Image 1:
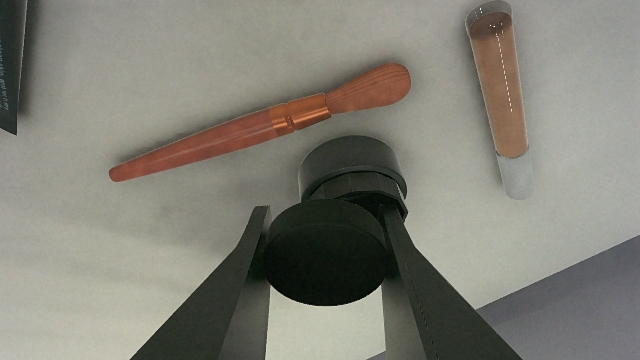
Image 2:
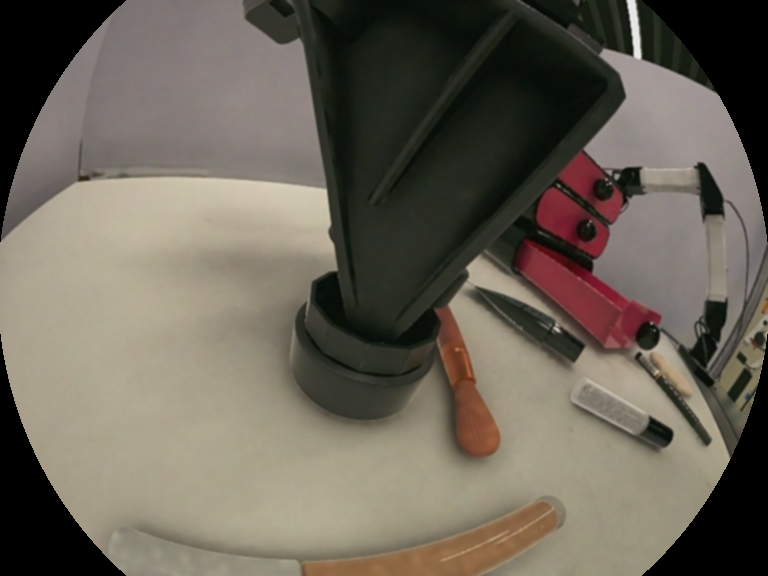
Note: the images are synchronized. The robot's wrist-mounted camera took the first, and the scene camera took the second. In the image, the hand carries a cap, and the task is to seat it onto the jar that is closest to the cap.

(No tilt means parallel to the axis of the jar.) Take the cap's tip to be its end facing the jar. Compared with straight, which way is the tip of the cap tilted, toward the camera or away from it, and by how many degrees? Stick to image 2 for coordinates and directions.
Toward the camera, 5°

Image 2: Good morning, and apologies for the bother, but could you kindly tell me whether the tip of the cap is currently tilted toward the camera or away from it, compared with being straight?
Toward

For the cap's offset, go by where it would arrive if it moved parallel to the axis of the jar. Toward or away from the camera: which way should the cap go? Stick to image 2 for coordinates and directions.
Toward the camera

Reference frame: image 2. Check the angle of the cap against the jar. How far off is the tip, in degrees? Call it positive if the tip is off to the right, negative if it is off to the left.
-14°

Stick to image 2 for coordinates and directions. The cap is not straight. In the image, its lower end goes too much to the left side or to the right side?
left

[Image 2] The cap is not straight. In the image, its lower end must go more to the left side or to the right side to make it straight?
right
